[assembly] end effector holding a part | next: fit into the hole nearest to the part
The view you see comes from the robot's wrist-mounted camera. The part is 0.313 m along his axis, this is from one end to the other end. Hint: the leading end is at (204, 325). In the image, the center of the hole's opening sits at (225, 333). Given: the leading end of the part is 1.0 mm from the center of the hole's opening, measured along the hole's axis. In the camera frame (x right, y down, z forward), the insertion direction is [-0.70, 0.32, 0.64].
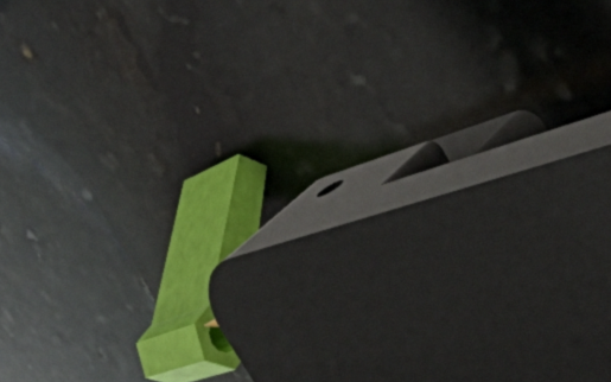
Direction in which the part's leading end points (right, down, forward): [-0.71, 0.27, 0.65]
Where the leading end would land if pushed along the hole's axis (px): (202, 326)

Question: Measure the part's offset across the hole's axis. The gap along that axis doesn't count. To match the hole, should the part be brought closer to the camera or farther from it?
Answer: Farther

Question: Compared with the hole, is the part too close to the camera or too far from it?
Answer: Too close

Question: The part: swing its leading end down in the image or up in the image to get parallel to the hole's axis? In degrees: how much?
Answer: Unclear from this view: probably between 18.0 deg up and 11.0 deg down. I'd look again from closer, or from another side.

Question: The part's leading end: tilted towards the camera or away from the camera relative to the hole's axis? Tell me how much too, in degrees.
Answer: Unclear from this view: probably between 7.0 deg towards and 22.0 deg away. I'd look again from closer, or from another side.
